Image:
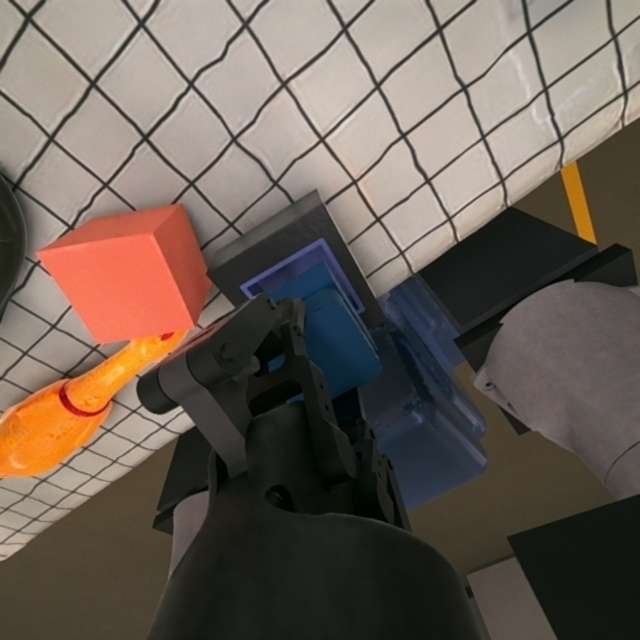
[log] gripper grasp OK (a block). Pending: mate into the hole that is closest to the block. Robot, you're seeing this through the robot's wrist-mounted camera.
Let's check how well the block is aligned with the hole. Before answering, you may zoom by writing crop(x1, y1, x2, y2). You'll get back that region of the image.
crop(140, 230, 400, 490)
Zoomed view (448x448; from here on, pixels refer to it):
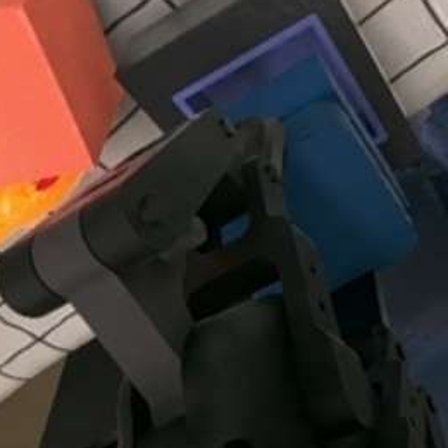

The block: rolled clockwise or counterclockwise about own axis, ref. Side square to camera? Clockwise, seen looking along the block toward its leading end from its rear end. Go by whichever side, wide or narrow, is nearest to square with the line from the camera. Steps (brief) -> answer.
Across its leading end, its midline runs from [230, 186] to [354, 111]
Square to the camera, that would run from [218, 165] to [362, 134]
So it's rolled about 21° counterclockwise
Answer: counterclockwise

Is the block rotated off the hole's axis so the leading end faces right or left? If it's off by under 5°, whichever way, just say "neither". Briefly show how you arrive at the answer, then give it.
Leading end at [291, 149]
50 mm back along its center line: [305, 217]
If it were straight, that would be at [301, 230]
The difference has a component of 5.6 px right
At about 2.95 px/mm, that's 5.6 / 2.95 = 1.9 mm
Its rear end leans asin(1.9 / 50) = 2° that way, so its leading end points left
Answer: neither

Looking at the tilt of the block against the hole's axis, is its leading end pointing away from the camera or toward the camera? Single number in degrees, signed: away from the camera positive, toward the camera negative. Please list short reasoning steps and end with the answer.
Leading end at [291, 149]
50 mm back along its center line: [305, 217]
If it were straight, that would be at [301, 230]
The difference has a component of 11.5 px toward the camera
At about 2.23 px/mm, that's 11.5 / 2.23 = 5.2 mm
Its rear end leans asin(5.2 / 50) = 6° that way, so its leading end points away from the camera
Answer: 6

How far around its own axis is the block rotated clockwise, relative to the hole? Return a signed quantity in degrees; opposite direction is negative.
-1

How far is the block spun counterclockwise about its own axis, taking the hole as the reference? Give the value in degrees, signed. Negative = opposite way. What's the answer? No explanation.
1

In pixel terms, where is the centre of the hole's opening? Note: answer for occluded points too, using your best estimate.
[284, 118]

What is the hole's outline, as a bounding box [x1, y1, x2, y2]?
[182, 24, 378, 196]

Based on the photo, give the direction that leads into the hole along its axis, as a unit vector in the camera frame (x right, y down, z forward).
[-0.10, -0.56, 0.82]

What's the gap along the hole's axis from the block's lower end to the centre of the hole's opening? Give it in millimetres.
24.7 mm

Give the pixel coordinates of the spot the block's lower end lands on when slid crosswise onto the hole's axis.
[288, 148]

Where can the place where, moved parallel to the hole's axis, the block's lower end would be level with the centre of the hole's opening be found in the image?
[287, 119]
